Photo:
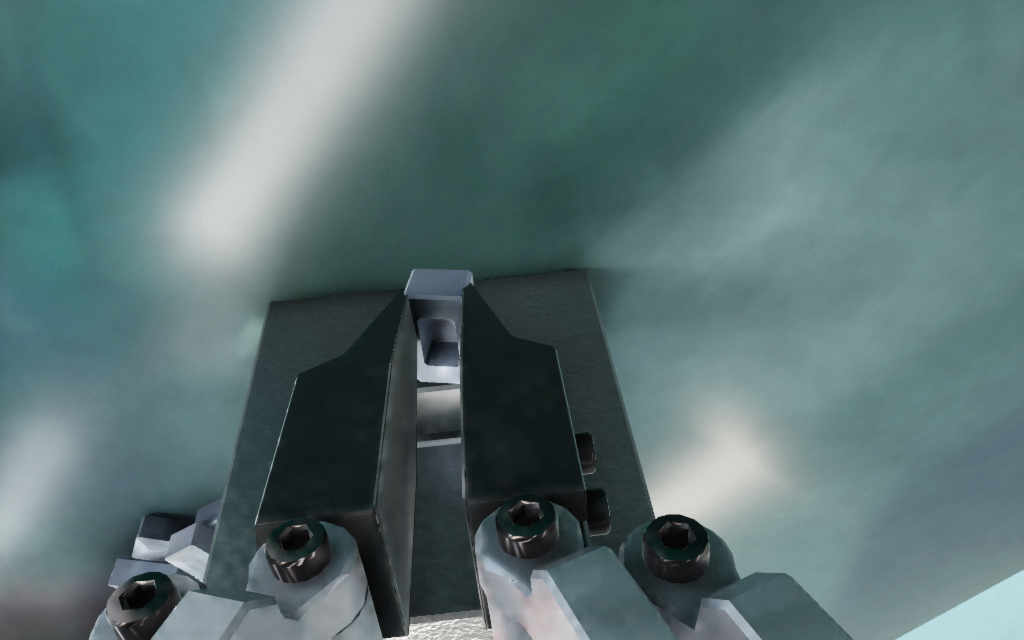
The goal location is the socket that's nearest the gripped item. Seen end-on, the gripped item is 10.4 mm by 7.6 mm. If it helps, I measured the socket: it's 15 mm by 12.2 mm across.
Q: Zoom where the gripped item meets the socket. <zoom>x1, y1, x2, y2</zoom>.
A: <zoom>290, 250, 560, 520</zoom>
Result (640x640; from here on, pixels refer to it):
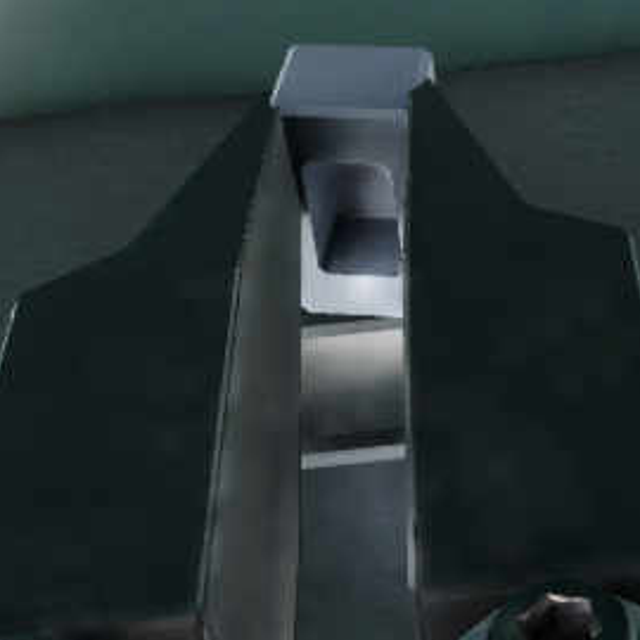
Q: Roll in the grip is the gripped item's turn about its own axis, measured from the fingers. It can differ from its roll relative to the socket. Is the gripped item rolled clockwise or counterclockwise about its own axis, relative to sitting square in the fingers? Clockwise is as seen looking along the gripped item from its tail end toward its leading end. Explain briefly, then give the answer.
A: Across its leading end, its midline runs from [312, 281] to [446, 288]
Square in the fingers, that would run from [310, 291] to [447, 278]
So it's rolled about 12° clockwise
So: Clockwise
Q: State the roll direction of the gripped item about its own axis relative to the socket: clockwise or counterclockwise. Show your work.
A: Across its leading end, its midline runs from [312, 281] to [446, 288]
Matched to the socket, that would run from [310, 292] to [447, 278]
So it's rolled about 12° clockwise
So: Clockwise
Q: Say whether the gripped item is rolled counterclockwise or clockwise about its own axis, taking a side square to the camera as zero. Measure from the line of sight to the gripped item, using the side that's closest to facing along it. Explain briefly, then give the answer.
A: Across its leading end, its midline runs from [312, 281] to [446, 288]
Square to the camera, that would run from [310, 295] to [446, 274]
So it's rolled about 17° clockwise
So: Clockwise
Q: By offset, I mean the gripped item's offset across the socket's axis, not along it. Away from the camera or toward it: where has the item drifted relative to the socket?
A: Away from it
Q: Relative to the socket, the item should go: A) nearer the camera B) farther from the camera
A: A
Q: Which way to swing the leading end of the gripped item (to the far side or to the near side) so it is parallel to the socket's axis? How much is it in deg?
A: 1 deg to the far side
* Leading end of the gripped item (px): [378, 285]
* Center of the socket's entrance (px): [365, 388]
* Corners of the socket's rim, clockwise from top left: [271, 342], [456, 323], [466, 437], [268, 458]
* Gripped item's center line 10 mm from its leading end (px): [364, 184]
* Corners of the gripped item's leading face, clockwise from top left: [322, 248], [454, 254], [438, 323], [301, 316]
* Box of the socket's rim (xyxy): [268, 323, 466, 458]
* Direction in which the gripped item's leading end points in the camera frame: [0.06, 0.77, 0.63]
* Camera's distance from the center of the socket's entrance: 14.7 cm
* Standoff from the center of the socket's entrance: 9.3 mm
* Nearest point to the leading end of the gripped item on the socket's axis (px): [351, 304]
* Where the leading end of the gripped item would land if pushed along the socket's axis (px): [392, 369]
